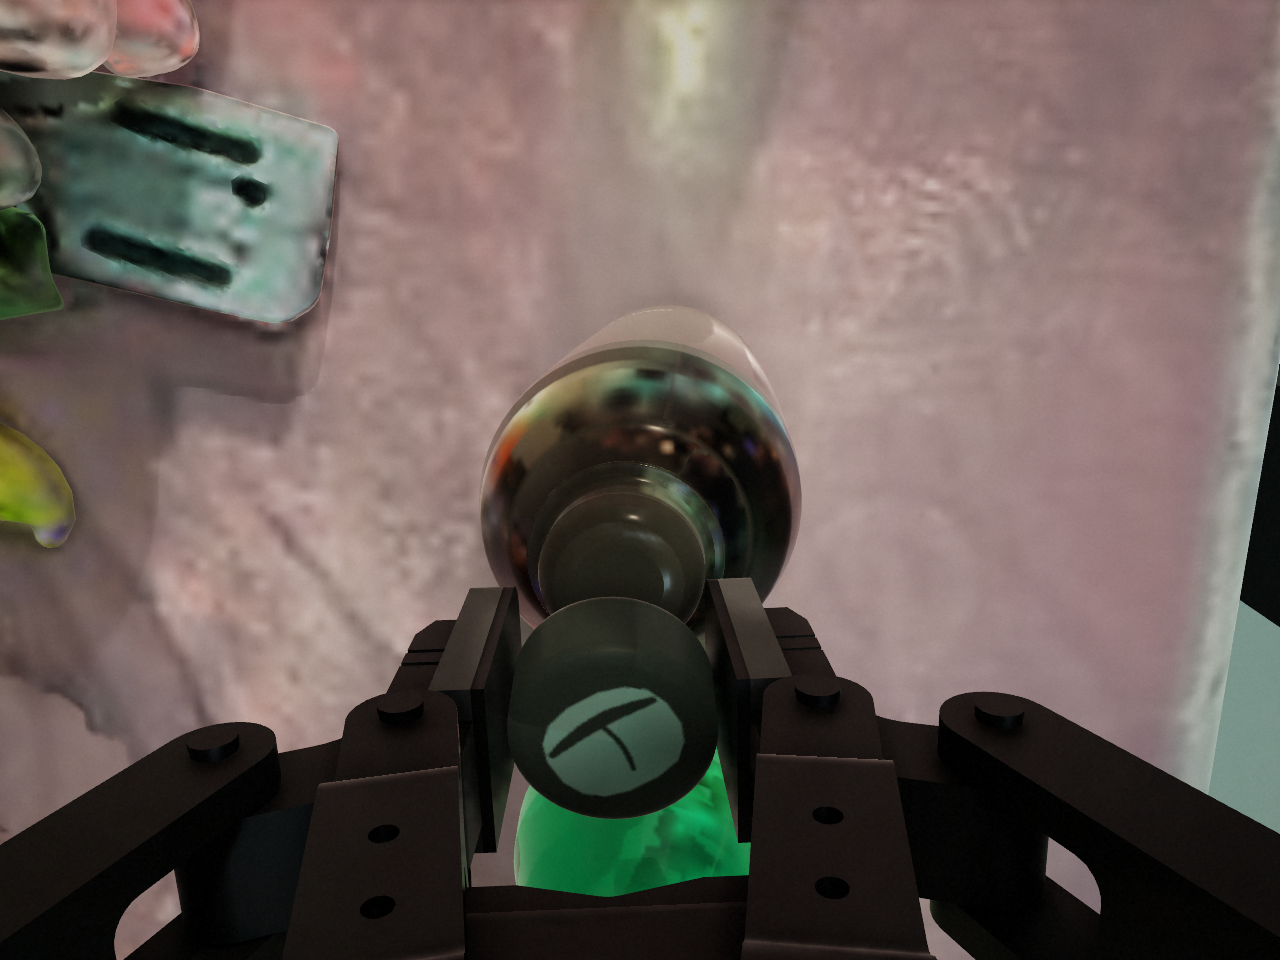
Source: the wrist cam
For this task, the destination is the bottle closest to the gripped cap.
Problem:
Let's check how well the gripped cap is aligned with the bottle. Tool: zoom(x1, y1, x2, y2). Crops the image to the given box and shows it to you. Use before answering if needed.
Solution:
zoom(340, 410, 780, 850)
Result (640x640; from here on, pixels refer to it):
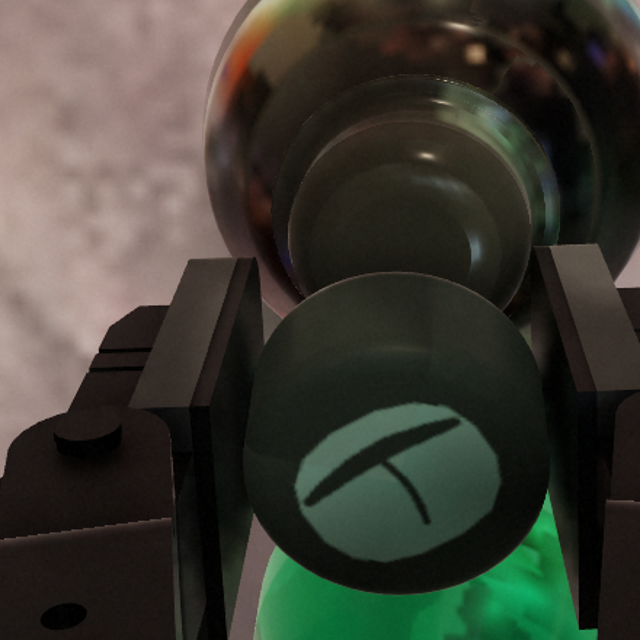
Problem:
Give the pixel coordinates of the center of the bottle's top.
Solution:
(404, 258)
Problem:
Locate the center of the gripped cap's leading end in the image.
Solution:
(398, 388)
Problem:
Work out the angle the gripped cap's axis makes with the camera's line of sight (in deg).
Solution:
34°
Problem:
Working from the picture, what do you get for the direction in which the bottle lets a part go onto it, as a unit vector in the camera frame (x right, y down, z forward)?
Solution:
[0.04, -0.25, 0.97]
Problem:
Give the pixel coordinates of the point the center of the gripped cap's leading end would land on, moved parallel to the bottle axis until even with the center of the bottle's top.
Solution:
(401, 368)
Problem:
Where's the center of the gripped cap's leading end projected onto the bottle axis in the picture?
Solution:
(401, 276)
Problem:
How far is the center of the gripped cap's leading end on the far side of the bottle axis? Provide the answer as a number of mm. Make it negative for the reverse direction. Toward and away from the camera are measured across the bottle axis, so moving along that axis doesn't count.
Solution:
12
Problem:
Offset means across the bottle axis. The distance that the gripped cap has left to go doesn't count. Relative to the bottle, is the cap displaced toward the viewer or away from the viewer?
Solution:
Away from the viewer
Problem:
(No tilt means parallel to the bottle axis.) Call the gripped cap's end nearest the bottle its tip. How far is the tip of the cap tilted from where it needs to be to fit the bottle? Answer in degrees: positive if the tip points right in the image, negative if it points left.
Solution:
-6°
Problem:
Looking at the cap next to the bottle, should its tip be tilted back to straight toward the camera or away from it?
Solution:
Its tip should be tilted back away from the camera.
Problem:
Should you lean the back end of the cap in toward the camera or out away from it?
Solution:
toward
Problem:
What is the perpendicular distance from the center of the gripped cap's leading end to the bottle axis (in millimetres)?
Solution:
12 mm
